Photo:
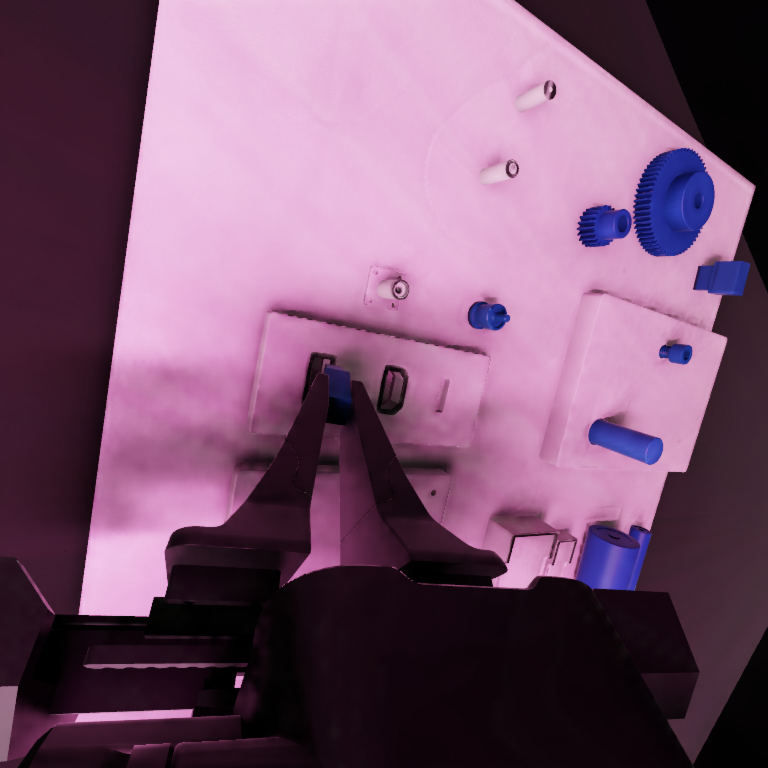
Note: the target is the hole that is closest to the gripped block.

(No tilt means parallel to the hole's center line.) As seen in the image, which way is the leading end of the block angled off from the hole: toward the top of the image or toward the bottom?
top
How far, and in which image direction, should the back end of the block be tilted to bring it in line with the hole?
14° to the right
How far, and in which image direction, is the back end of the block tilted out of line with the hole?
14° to the left
